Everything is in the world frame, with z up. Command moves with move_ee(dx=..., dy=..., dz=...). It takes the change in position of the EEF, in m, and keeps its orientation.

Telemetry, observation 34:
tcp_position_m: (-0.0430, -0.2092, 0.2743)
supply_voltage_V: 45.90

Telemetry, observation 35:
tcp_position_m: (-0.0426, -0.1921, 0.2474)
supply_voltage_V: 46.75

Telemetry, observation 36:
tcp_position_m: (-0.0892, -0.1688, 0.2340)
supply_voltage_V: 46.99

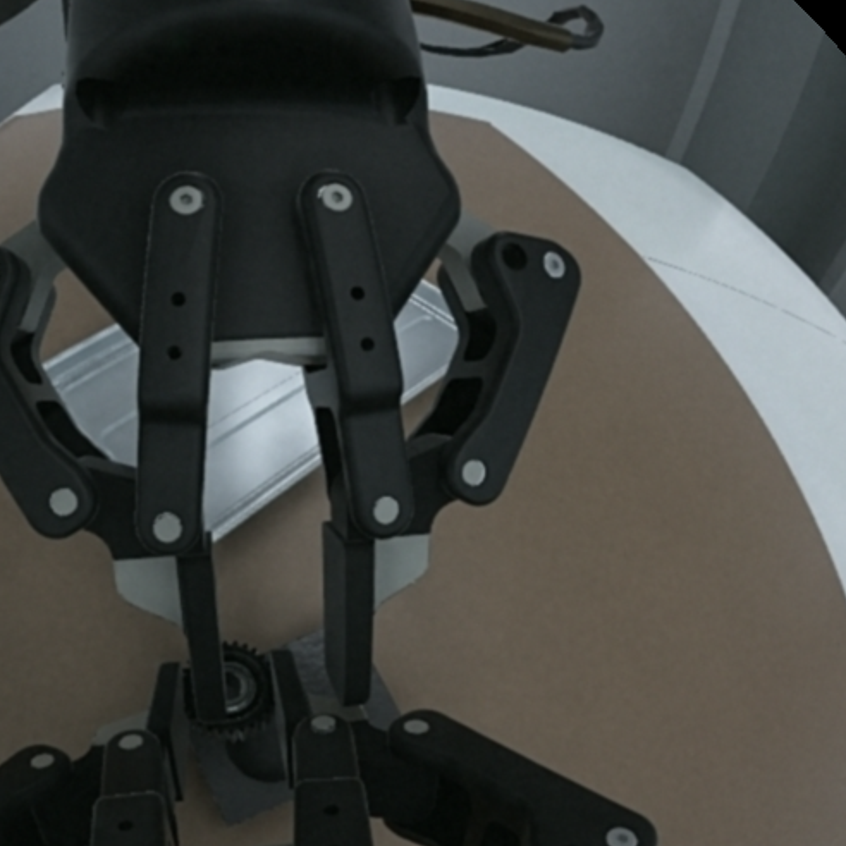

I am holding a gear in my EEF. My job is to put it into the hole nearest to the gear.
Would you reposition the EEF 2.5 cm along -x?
move_ee(dx=-0.0250, dy=0.0000, dz=0.0000)
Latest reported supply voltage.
46.99 V
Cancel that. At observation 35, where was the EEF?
(-0.0426, -0.1921, 0.2474)
